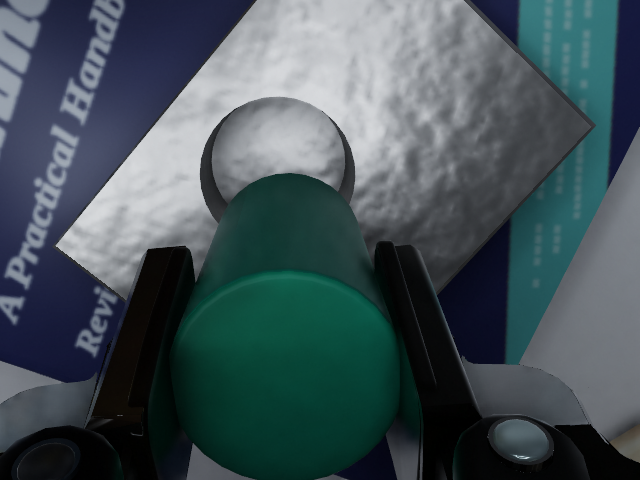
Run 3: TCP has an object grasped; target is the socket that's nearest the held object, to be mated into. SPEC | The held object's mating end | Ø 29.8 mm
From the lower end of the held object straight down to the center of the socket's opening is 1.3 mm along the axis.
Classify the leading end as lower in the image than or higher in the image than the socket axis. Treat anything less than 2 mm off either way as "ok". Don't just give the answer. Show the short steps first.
Leading end at (289,242), socket at (278,176)
Gap along the axis ≈ 1.3 mm
Pushed straight in, it lands at (289,240)
Its miss has a component of 65.1 px down in the image
Scale that way ≈ 4.72 px/mm
Offset = 65.1 / 4.72 = 13.8 mm
Final answer: lower

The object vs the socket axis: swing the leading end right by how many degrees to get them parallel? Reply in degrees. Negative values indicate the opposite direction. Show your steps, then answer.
Leading end at (289,242)
50 mm back along its center line: (286,349)
If it were straight, that would be at (292,326)
The difference has a component of 5.7 px left
At about 7.27 px/mm, that's 5.7 / 7.27 = 0.8 mm
Its back end leans asin(0.8 / 50) = 1° that way, so its leading end points right
Final answer: -1

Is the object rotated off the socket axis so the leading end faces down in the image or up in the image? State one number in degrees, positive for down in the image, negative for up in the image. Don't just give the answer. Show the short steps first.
Leading end at (289,242)
50 mm back along its center line: (286,349)
If it were straight, that would be at (292,326)
The difference has a component of 23.1 px down in the image
At about 6.84 px/mm, that's 23.1 / 6.84 = 3.4 mm
Its back end leans asin(3.4 / 50) = 4° that way, so its leading end points up in the image
Final answer: -4

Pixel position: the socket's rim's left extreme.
(199,176)

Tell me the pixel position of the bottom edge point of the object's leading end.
(289,308)

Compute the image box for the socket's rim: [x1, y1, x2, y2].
[200, 97, 354, 250]

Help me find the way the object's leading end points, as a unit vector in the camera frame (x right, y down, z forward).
[-0.04, -0.29, 0.96]

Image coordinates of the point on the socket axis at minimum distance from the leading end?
(277,176)
